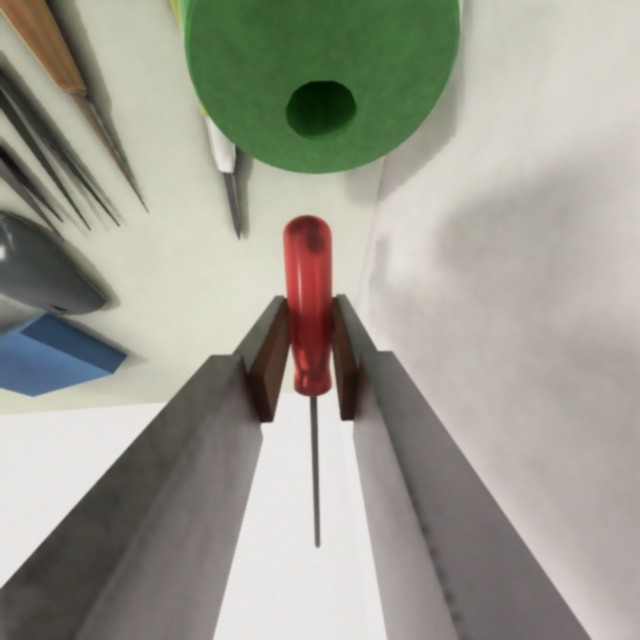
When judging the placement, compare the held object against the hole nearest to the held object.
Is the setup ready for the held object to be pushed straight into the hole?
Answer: Not yet. Move the held object 5.7 mm right and 4.8 mm to the near side. Then push it straight in.
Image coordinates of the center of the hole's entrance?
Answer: (321, 115)
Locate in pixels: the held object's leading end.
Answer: (307, 216)
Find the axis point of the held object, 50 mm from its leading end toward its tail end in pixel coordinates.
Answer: (311, 348)
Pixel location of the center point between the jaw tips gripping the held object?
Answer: (311, 313)
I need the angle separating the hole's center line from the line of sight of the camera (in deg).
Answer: 56°
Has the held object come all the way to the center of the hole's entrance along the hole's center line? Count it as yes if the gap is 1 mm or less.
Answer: no
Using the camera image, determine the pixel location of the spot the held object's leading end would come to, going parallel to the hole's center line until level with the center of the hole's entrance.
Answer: (303, 128)
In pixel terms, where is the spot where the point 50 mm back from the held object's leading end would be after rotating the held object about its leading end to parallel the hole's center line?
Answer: (312, 348)
